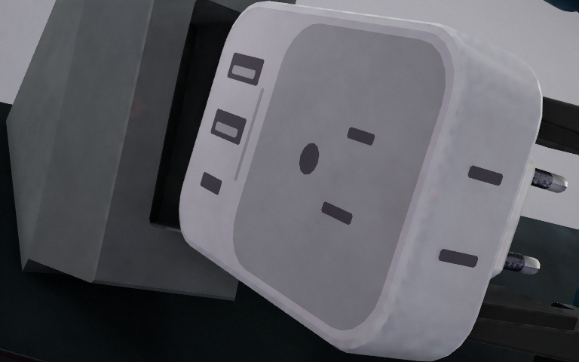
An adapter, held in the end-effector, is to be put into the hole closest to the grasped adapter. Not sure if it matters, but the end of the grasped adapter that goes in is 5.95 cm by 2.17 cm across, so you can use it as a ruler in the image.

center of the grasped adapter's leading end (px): [236, 125]
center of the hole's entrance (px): [206, 119]
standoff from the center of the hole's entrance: 16 mm
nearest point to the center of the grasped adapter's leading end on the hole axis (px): [242, 122]
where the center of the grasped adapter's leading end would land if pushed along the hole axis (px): [200, 122]
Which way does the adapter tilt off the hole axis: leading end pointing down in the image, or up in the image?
up
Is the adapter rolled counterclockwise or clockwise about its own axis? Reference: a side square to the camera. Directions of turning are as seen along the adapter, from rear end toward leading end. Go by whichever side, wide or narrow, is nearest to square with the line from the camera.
counterclockwise
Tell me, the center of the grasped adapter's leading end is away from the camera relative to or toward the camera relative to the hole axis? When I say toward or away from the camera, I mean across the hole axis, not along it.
toward
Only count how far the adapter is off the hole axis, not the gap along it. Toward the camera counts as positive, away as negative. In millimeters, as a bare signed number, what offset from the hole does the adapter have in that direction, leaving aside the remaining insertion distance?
2
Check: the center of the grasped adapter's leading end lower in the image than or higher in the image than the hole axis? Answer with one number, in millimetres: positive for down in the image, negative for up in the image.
1
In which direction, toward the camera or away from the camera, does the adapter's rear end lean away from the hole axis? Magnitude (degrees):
7° toward
